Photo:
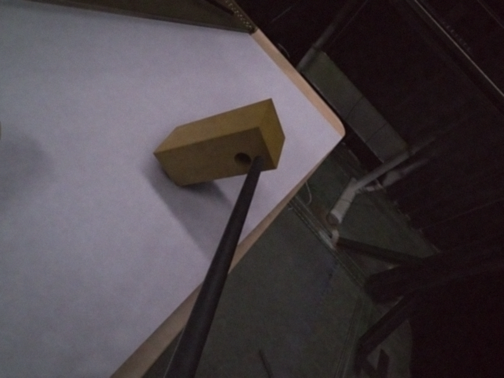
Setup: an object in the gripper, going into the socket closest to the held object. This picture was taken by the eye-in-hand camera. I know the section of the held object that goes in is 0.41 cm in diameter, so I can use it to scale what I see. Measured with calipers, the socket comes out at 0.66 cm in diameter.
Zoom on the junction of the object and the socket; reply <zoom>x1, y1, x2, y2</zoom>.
<zoom>200, 130, 300, 230</zoom>
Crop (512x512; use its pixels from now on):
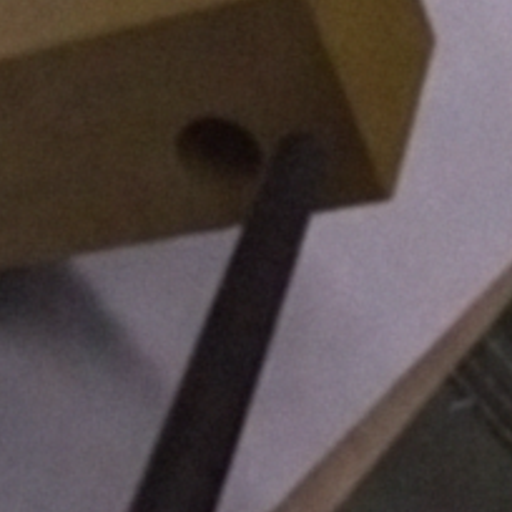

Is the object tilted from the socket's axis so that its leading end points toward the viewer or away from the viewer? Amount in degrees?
1 degree away

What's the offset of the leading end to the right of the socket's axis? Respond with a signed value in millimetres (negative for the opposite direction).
5

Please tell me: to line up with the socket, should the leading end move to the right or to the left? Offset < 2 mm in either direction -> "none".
Left

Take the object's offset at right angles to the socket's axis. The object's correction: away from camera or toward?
Away from the camera.

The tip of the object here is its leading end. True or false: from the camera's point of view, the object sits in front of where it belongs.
True
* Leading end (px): (305, 147)
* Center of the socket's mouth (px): (219, 154)
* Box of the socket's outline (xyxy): [176, 116, 263, 190]
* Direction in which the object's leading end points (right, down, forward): [0.23, -0.65, 0.72]
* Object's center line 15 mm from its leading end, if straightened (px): (253, 288)
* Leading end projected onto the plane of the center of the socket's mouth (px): (309, 134)
